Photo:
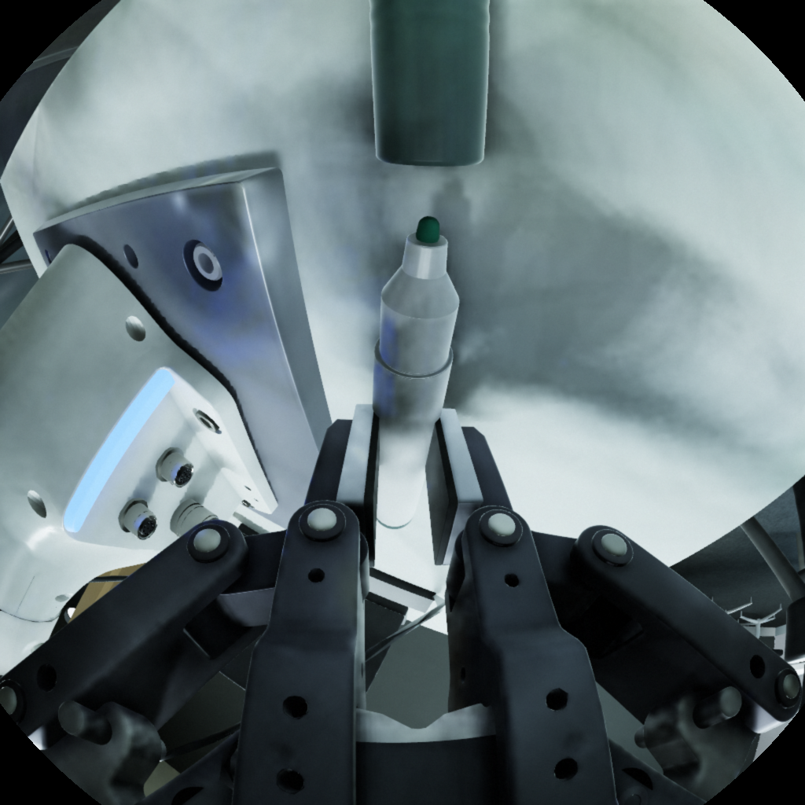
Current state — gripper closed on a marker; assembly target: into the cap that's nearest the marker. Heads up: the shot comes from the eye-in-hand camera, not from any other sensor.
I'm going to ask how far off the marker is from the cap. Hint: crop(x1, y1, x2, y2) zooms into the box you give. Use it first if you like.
crop(290, 130, 520, 360)
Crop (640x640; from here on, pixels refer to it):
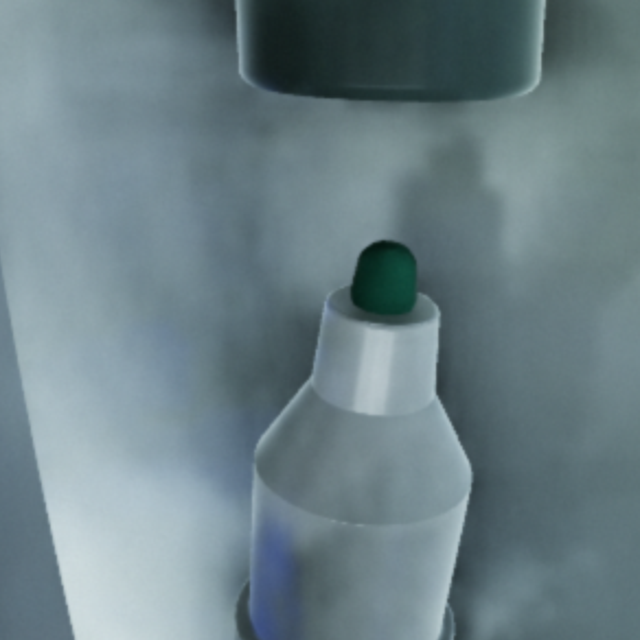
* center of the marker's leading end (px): (389, 243)
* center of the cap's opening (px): (389, 76)
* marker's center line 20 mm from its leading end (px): (357, 507)
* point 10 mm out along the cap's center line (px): (387, 229)
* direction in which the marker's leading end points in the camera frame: [0.07, -0.63, -0.77]
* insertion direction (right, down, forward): [-0.02, -0.65, -0.76]
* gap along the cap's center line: 10.0 mm
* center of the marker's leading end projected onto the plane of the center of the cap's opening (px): (392, 84)
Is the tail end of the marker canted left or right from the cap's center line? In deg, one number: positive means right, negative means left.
-5
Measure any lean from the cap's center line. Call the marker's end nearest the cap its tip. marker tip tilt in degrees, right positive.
5
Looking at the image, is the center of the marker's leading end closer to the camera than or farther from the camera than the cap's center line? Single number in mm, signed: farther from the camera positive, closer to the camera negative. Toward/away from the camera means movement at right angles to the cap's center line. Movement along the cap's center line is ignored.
-2.7
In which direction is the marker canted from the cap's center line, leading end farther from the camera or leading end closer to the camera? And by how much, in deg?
0°
